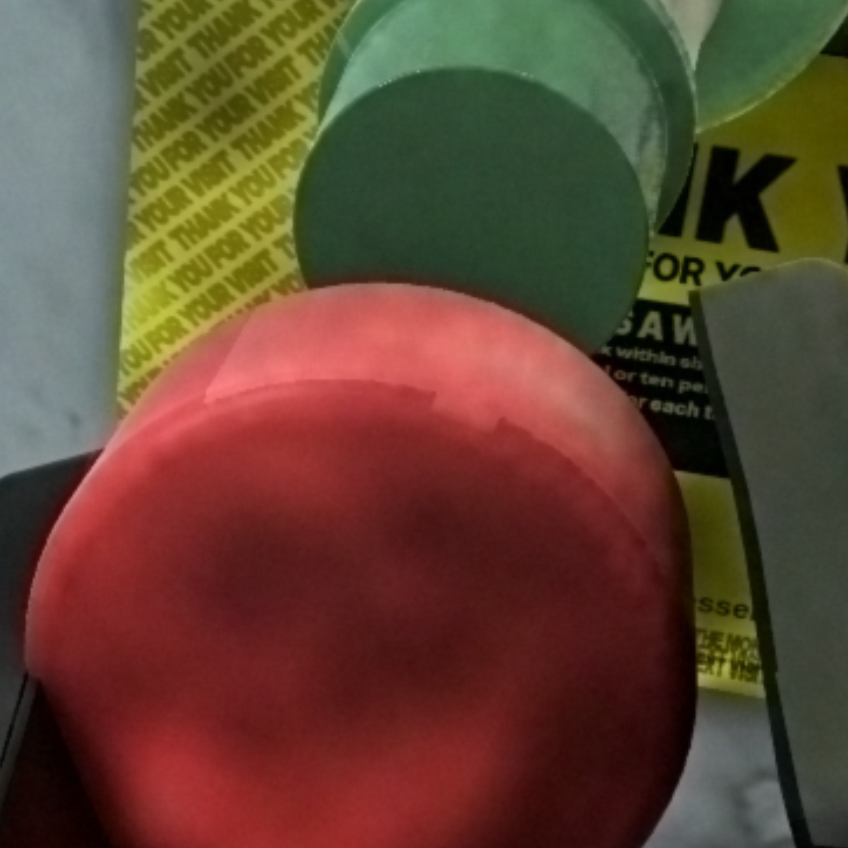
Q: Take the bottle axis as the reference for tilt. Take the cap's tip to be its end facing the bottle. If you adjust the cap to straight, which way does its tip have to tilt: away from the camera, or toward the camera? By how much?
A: Toward the camera, 8 degrees
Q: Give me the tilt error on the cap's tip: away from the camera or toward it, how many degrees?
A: Away from the camera, 8°
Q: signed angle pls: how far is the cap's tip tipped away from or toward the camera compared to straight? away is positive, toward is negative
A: +8°
